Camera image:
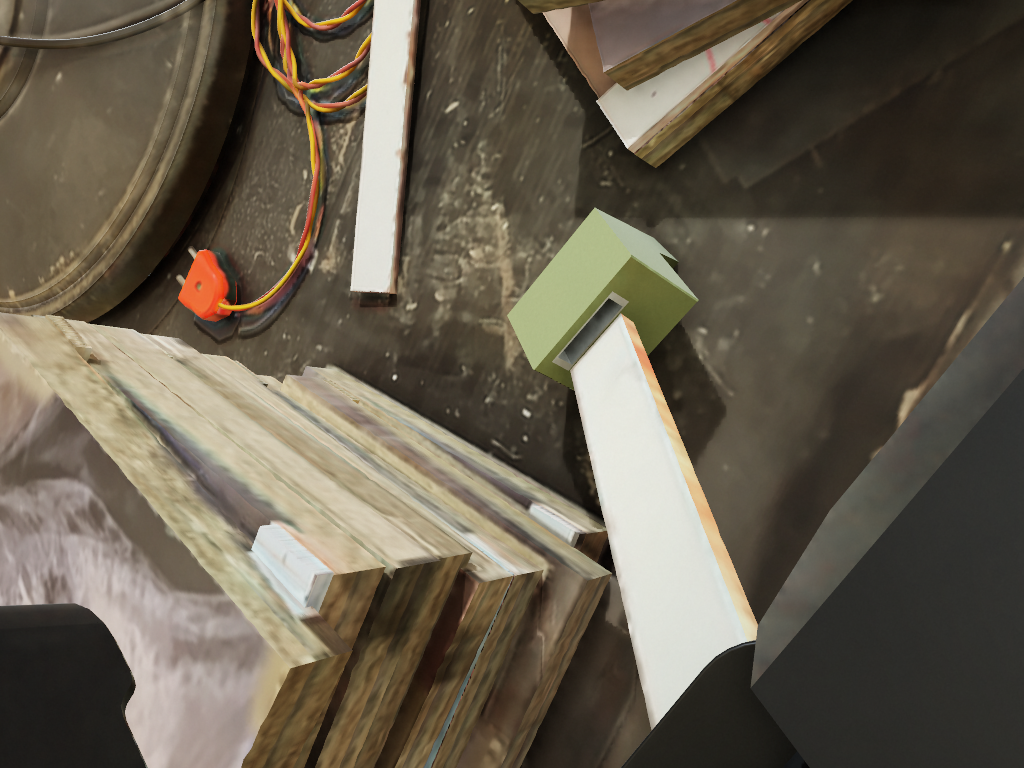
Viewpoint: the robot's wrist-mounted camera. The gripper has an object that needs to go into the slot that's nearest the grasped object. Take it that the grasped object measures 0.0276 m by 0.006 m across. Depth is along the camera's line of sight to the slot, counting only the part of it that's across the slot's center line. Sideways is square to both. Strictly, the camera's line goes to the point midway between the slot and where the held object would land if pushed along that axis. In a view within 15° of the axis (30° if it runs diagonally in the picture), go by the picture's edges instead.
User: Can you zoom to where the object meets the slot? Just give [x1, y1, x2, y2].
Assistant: [510, 230, 820, 540]
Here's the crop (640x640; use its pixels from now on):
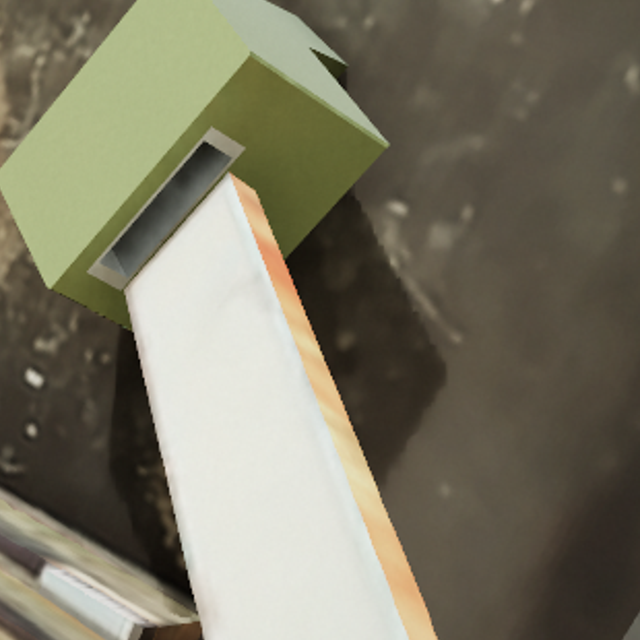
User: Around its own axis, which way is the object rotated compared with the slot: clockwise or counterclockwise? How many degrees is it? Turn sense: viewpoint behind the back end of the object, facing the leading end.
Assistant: 0°
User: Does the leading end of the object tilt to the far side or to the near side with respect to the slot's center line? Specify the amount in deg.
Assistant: Far side, 14°
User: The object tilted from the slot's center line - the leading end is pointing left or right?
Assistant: Right
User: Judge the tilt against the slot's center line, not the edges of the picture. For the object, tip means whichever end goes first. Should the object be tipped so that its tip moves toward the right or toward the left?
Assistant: Its tip should move toward the left.
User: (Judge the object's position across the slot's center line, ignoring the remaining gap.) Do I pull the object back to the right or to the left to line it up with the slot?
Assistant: left
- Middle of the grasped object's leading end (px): [188, 240]
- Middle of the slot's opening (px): [165, 210]
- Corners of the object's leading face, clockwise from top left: [228, 171], [255, 191], [150, 307], [124, 289]
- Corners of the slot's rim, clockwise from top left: [204, 140], [232, 158], [127, 278], [98, 262]
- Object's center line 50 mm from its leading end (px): [236, 394]
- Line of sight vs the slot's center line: 40°
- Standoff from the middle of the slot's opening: 10 mm
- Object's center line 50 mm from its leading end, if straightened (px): [303, 428]
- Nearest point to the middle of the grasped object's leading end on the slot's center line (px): [184, 242]
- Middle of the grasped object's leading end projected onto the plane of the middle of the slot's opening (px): [169, 209]
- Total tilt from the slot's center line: 15°
